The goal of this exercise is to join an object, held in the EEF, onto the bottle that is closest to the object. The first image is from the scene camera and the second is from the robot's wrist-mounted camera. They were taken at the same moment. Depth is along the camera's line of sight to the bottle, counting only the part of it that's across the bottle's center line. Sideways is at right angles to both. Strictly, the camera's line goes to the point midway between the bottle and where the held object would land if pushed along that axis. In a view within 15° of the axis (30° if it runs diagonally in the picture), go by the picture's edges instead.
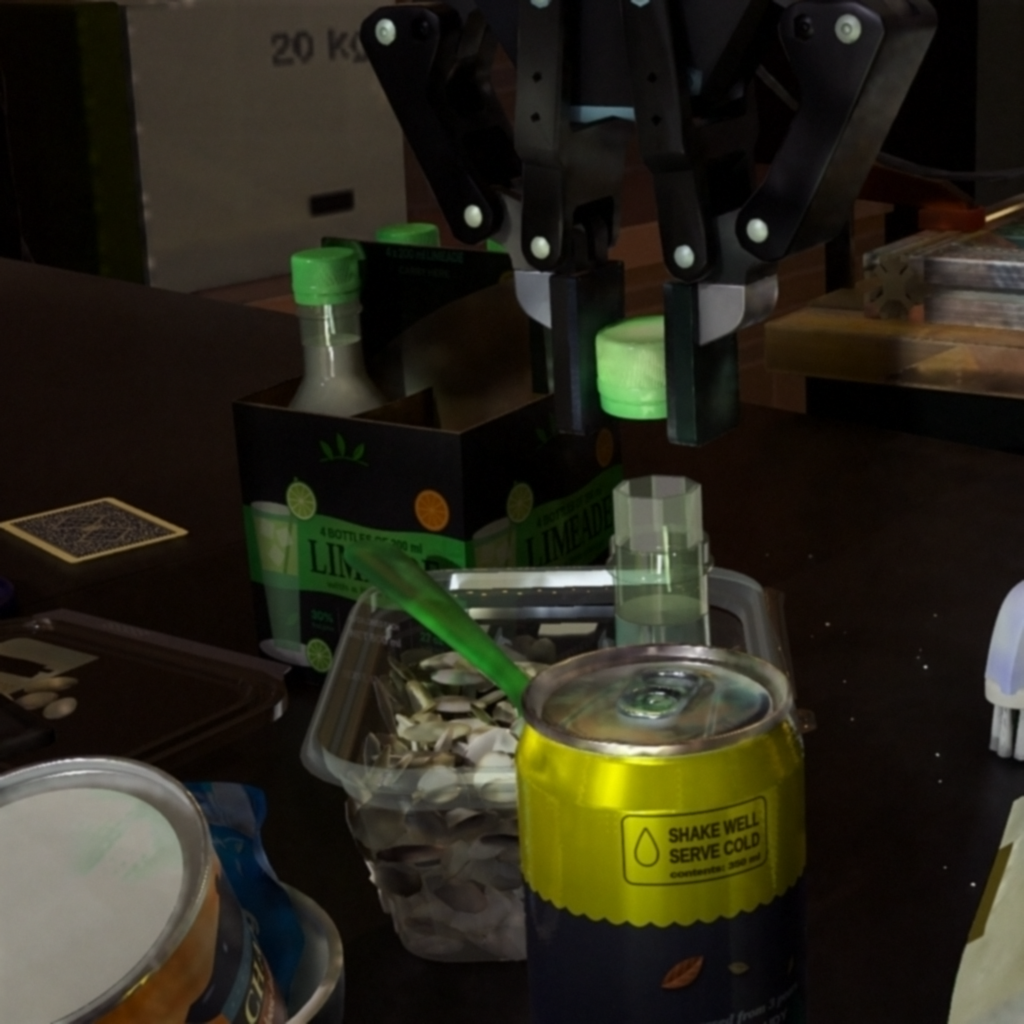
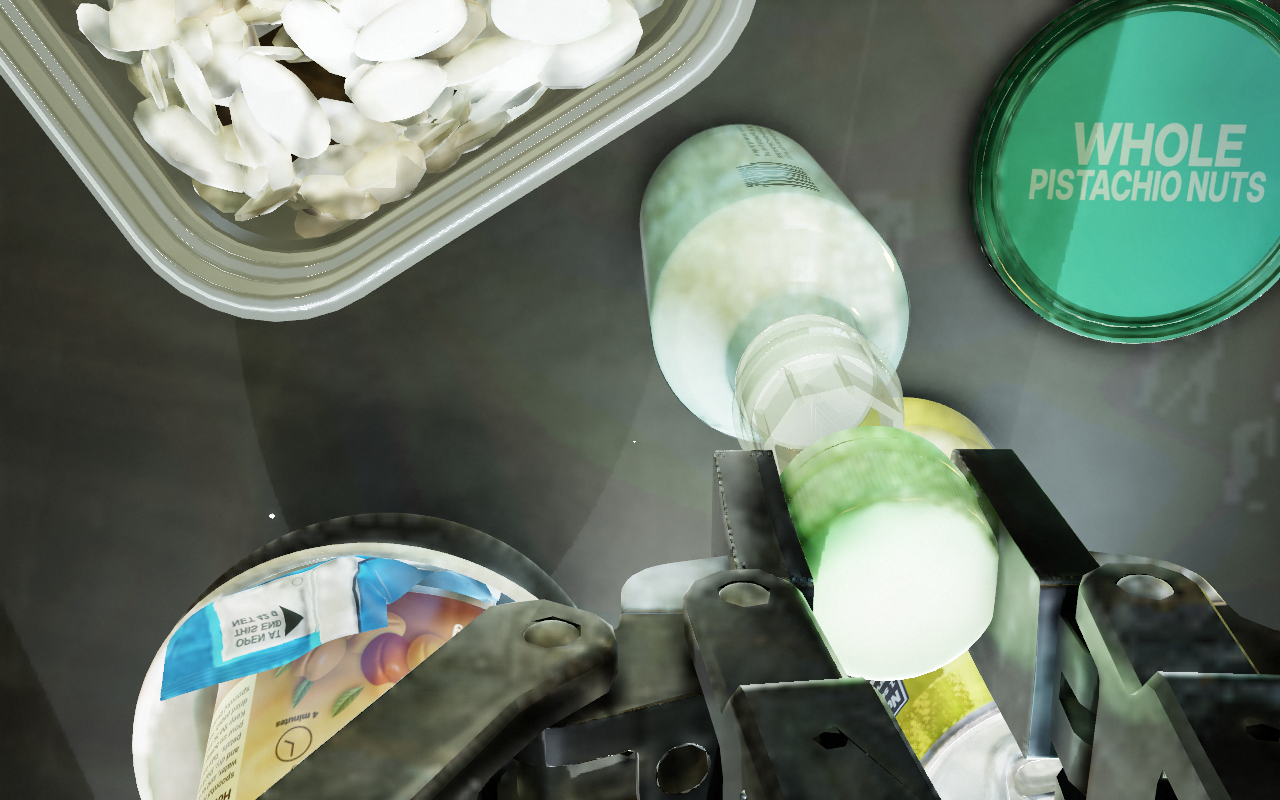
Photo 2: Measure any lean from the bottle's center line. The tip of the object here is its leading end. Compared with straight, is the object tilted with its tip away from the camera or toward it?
It's tilted with its tip toward the camera.

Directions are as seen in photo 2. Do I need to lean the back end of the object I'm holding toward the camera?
Yes.
